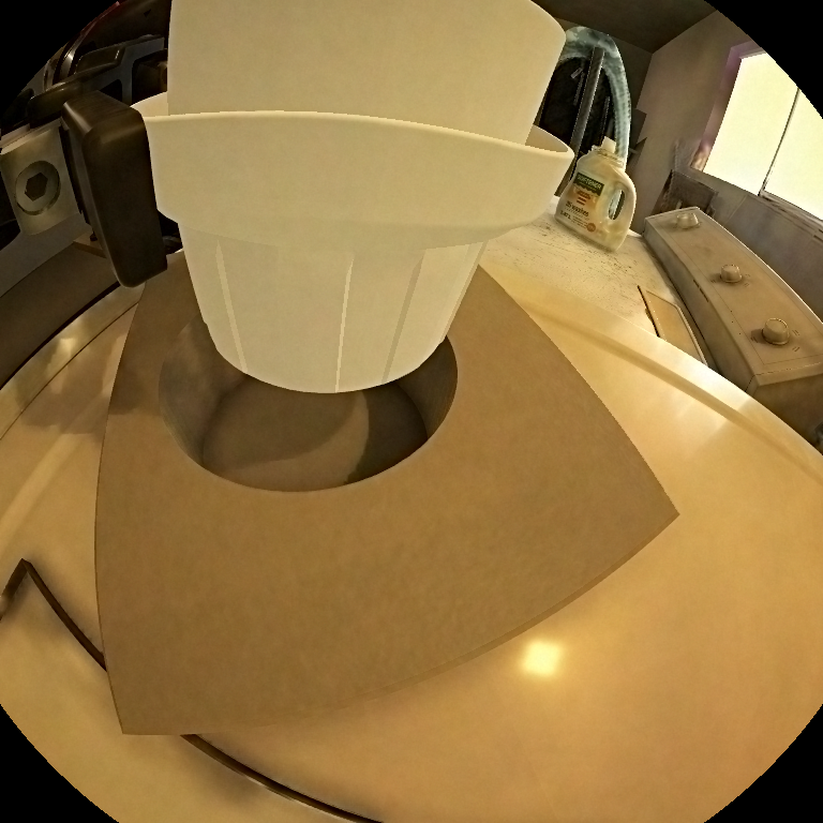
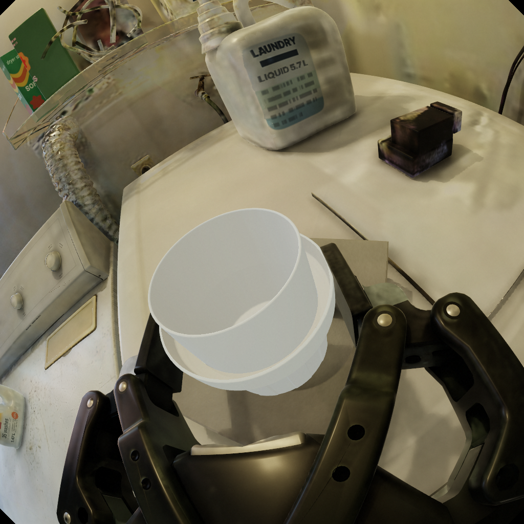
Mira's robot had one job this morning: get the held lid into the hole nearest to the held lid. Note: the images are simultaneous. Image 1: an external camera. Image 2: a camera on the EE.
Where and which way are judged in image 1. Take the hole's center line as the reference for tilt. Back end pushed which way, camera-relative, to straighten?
Away from the camera.
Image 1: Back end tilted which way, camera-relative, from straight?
Toward the camera.
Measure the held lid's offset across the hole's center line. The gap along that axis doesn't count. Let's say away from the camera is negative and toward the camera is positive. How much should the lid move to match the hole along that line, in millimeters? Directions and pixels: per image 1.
+12.4 mm
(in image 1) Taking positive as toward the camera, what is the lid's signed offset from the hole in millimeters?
-12.4 mm
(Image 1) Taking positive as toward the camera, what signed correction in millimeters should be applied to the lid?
+12.4 mm
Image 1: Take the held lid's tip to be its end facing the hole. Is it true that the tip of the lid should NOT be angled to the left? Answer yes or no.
yes
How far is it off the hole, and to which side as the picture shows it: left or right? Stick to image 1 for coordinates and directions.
5.5 mm to the right
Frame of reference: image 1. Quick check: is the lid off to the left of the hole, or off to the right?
It's off to the right.
